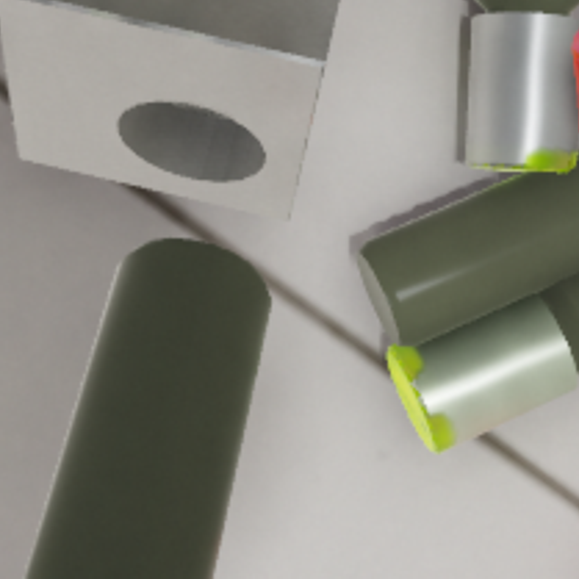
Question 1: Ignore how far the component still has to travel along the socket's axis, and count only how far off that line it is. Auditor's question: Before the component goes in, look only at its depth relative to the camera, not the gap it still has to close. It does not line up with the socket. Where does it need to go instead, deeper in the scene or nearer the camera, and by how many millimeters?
Deeper in the scene, 10 mm
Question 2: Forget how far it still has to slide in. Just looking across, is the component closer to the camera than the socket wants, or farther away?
closer
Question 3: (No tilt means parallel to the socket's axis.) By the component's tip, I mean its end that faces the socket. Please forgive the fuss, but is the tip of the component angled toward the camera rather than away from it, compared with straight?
No
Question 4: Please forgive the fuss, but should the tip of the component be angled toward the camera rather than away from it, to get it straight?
Yes
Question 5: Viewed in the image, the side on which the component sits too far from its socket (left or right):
Right
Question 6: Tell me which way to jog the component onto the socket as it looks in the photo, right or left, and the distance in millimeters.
Left, 5 millimeters
